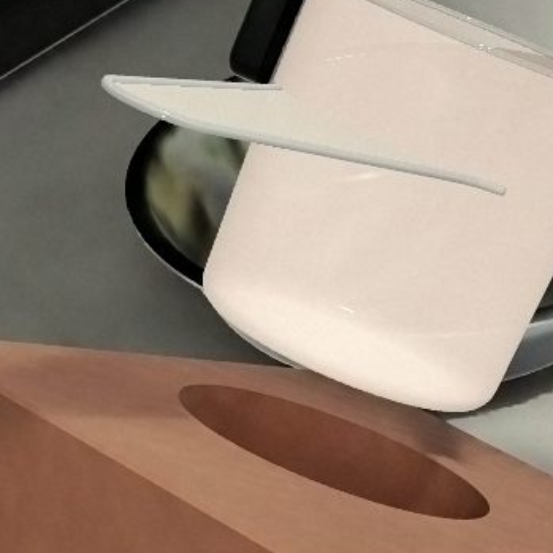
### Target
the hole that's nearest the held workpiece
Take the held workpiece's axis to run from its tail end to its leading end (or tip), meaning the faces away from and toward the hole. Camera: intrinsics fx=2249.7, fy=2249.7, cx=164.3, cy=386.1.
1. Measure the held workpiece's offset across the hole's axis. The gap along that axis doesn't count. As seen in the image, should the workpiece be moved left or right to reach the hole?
Right
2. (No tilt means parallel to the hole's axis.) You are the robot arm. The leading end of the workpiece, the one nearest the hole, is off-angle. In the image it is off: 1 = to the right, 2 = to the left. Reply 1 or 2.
2
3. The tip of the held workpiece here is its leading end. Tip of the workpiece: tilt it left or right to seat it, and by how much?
Right by 2°
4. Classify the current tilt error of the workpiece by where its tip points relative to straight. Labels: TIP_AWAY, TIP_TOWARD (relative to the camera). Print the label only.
TIP_AWAY
